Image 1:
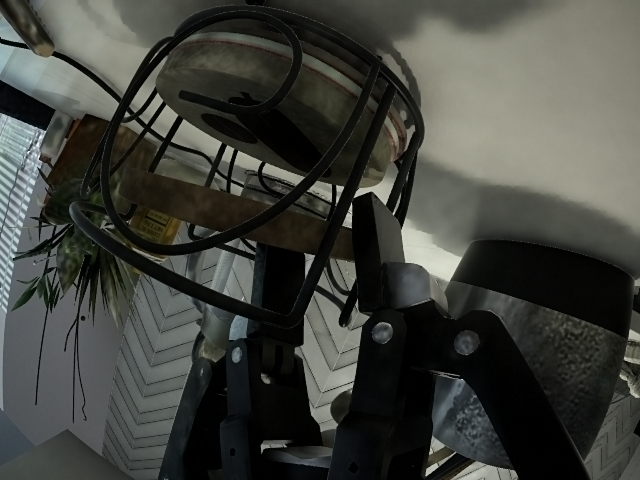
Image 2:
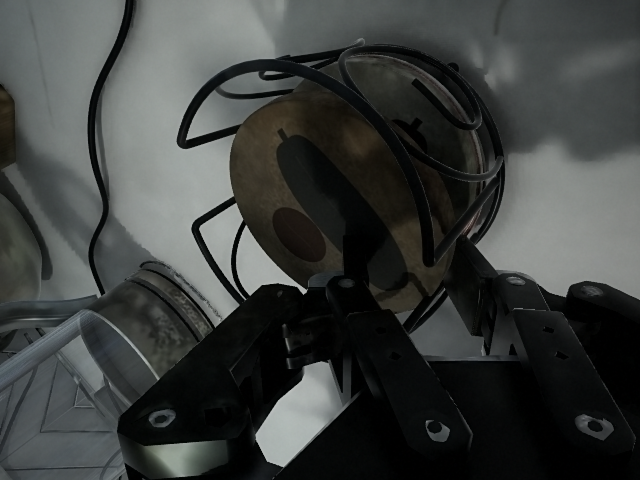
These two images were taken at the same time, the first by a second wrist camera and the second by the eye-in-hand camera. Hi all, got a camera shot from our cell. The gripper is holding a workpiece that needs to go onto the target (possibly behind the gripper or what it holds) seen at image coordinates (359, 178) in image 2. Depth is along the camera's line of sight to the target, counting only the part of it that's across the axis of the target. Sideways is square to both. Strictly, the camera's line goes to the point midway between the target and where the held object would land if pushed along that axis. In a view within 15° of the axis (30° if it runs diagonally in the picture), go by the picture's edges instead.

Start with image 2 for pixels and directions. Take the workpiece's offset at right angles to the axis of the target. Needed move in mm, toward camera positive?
-1.3 mm
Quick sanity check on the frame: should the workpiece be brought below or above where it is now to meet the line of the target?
Above
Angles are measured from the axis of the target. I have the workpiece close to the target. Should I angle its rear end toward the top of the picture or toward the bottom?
Top
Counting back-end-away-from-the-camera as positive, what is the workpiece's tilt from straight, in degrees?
4 degrees
